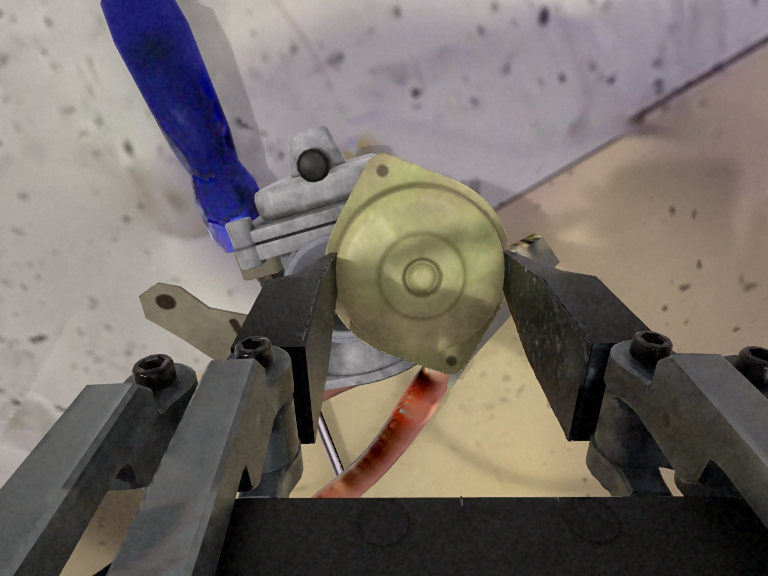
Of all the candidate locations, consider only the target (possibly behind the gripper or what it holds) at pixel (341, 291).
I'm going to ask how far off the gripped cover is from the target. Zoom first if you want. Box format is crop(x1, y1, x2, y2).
crop(260, 50, 640, 430)
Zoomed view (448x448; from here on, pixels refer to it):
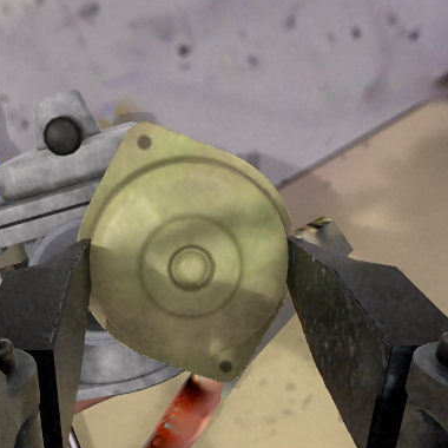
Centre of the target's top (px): (96, 284)
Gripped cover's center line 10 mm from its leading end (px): (190, 266)
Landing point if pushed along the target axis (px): (184, 252)
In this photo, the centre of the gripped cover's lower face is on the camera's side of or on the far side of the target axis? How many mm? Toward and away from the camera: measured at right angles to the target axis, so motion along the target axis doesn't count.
Camera's side, 7.1 mm
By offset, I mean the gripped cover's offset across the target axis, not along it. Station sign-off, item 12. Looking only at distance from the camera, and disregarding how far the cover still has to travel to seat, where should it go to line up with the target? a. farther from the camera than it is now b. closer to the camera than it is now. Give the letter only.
a
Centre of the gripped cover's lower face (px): (186, 258)
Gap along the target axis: 5.9 mm
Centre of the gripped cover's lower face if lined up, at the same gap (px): (95, 292)
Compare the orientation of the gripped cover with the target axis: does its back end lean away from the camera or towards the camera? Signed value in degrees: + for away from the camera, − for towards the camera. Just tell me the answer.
-6
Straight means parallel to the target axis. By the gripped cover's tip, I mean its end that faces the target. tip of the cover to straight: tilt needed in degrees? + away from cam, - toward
-6°
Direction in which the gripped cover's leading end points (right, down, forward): [-0.02, -0.22, 0.98]
